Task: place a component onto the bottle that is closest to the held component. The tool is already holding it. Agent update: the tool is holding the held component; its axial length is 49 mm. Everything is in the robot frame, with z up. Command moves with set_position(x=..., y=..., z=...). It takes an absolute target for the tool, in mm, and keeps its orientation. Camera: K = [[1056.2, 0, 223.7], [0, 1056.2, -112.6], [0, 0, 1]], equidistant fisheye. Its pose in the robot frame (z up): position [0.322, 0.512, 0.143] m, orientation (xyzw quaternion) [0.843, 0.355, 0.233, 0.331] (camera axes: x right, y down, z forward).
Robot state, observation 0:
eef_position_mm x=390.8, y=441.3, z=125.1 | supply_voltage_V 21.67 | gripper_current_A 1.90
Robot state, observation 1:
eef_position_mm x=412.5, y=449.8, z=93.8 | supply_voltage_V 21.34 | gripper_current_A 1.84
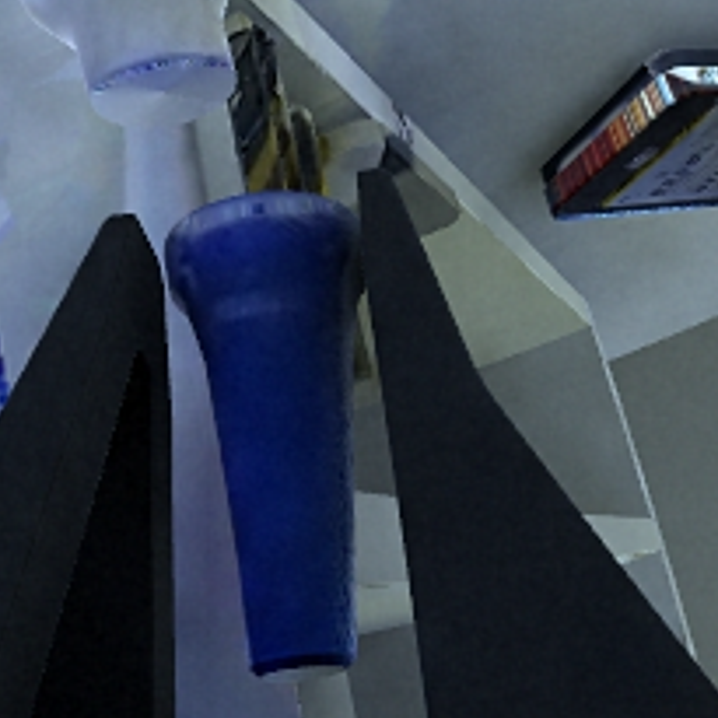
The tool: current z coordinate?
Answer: 93.8
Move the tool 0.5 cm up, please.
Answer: set_position(x=412.5, y=449.8, z=98.8)
